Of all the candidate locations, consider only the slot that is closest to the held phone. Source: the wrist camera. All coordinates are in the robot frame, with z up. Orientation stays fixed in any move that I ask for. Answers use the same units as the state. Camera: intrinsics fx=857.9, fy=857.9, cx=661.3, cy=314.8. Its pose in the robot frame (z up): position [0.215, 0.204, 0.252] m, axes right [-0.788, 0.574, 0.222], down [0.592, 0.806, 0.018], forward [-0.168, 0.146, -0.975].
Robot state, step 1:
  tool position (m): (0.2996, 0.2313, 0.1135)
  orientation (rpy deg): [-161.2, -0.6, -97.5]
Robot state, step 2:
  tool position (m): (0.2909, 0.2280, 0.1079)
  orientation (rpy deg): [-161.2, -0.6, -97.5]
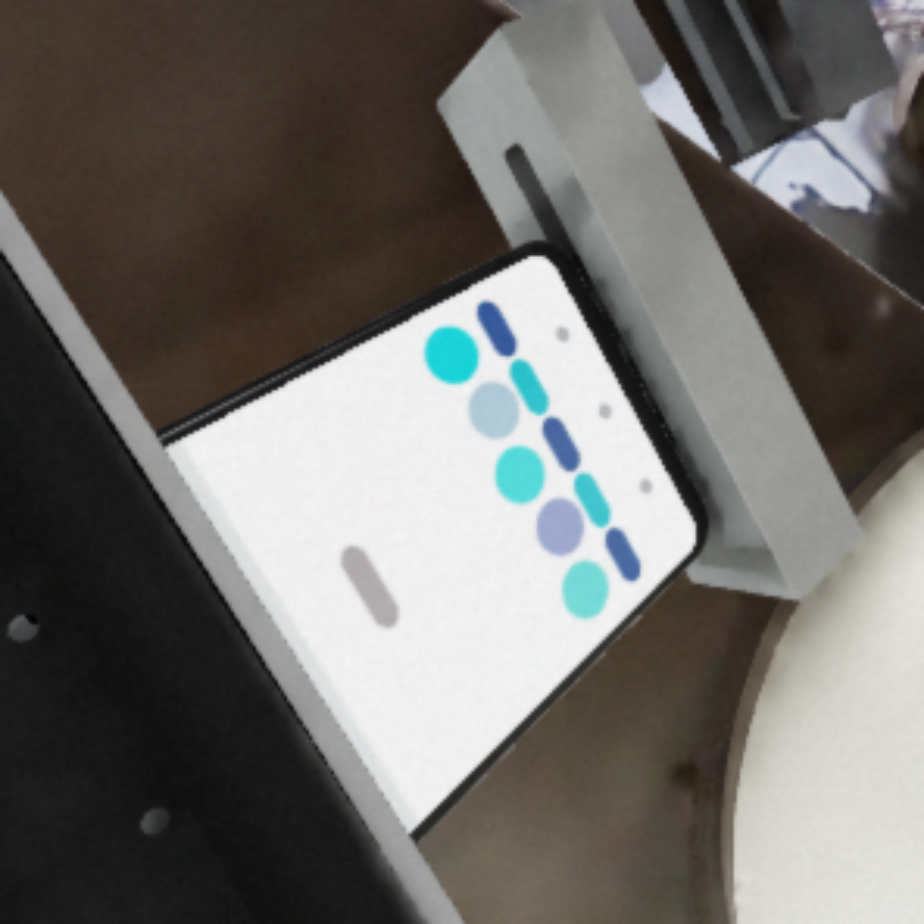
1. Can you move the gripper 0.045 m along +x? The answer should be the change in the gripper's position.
(0.0450, 0.0000, 0.0000)

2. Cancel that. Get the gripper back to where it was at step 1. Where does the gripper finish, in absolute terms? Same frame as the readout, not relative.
(0.2996, 0.2313, 0.1135)

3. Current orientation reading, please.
[-161.2, -0.6, -97.5]
